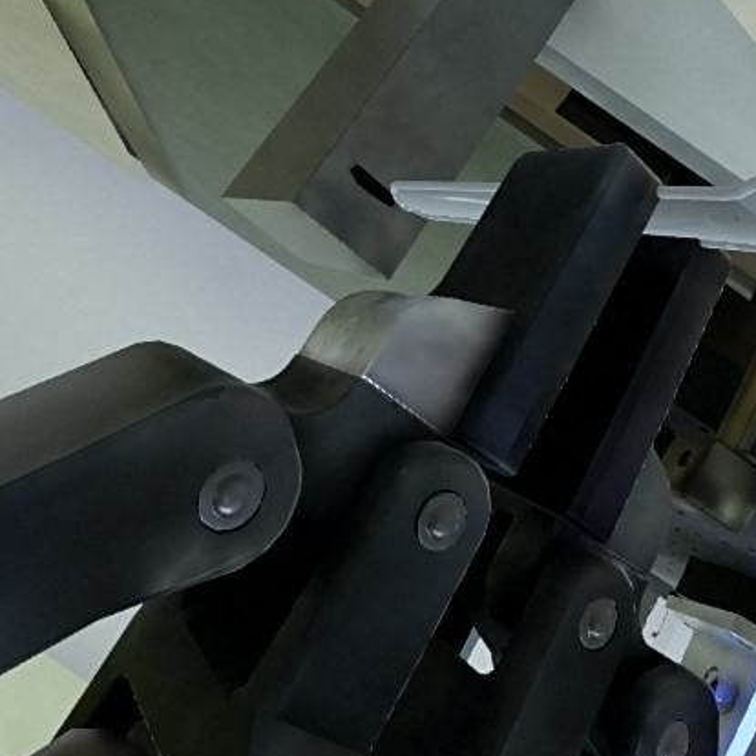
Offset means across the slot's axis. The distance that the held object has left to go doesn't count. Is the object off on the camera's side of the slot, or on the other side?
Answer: the other side

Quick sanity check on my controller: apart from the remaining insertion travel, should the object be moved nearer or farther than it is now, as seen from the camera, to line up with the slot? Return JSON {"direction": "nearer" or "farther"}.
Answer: {"direction": "nearer"}

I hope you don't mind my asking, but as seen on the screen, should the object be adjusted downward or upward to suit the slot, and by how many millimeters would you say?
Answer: Upward, 2.5 mm
